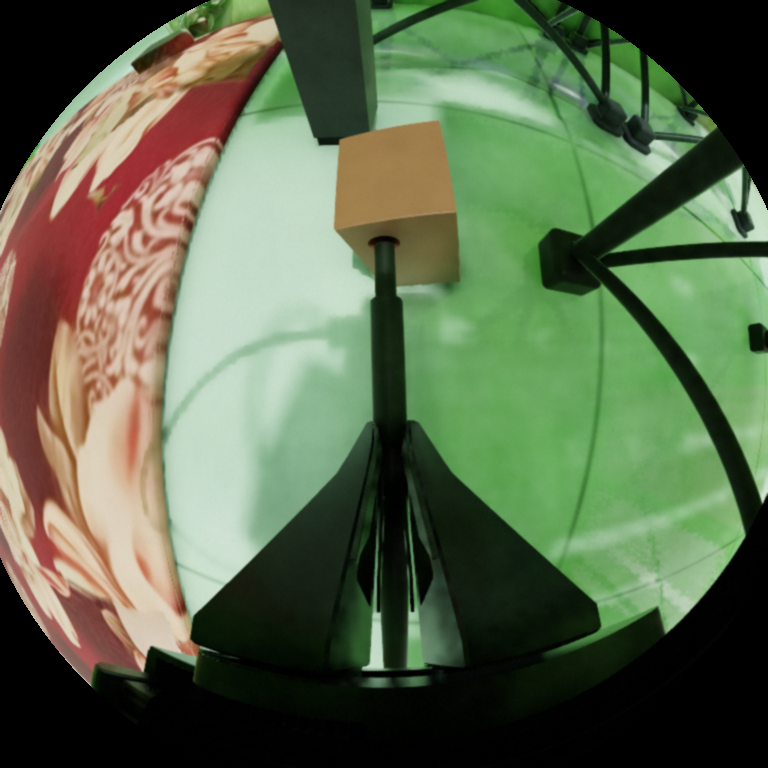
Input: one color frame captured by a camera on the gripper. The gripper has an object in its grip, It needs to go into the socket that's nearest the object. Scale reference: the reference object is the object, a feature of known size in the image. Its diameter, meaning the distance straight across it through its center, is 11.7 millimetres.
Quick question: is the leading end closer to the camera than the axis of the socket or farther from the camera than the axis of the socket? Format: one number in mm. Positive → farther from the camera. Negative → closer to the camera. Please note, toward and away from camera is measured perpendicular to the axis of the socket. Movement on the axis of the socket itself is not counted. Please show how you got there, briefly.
Leading end at (384, 245), socket at (384, 243)
Gap along the axis ≈ 3.8 mm
Pushed straight in, it lands at (384, 237)
Its miss has a component of 6.5 px closer to the camera
Scale that way ≈ 1.19 px/mm
Offset = 6.5 / 1.19 = 5.5 mm
Answer: -5.5
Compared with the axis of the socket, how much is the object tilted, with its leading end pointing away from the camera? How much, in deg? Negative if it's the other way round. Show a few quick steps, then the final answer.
If it were straight, the object would be seen about 62° from end-on
It's seen about 60° from end-on
Its back end leans 62 - 60 = 2° closer to the camera, so its leading end points farther from the camera
Answer: 2
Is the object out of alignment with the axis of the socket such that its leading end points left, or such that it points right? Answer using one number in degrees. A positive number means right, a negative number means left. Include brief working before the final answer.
Leading end at (384, 245)
50 mm back along its center line: (388, 376)
If it were straight, that would be at (387, 376)
The difference has a component of 0.7 px right
At about 2.9 px/mm, that's 0.7 / 2.9 = 0.2 mm
Its back end leans asin(0.2 / 50) = 0° that way
Answer: 0
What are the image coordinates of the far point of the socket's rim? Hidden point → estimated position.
(384, 250)
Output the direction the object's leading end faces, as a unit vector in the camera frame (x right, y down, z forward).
[-0.03, -1.00, 0.04]
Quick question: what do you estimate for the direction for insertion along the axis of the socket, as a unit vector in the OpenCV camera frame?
[-0.02, -1.00, 0.01]
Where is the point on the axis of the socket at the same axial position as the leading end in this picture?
(384, 251)
